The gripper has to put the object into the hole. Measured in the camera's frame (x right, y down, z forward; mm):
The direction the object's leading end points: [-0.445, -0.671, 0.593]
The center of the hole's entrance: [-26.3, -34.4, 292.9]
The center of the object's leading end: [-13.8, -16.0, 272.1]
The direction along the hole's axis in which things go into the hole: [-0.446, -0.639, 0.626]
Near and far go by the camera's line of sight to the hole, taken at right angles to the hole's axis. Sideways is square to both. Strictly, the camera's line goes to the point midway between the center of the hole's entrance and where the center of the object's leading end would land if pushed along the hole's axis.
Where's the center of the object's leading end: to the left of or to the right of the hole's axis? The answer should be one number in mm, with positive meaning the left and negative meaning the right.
0.4
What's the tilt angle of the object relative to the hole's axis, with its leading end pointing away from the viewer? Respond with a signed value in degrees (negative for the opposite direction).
-2
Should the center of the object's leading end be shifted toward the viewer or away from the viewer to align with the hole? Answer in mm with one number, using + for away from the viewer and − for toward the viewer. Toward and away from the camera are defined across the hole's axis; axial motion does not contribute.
2.2
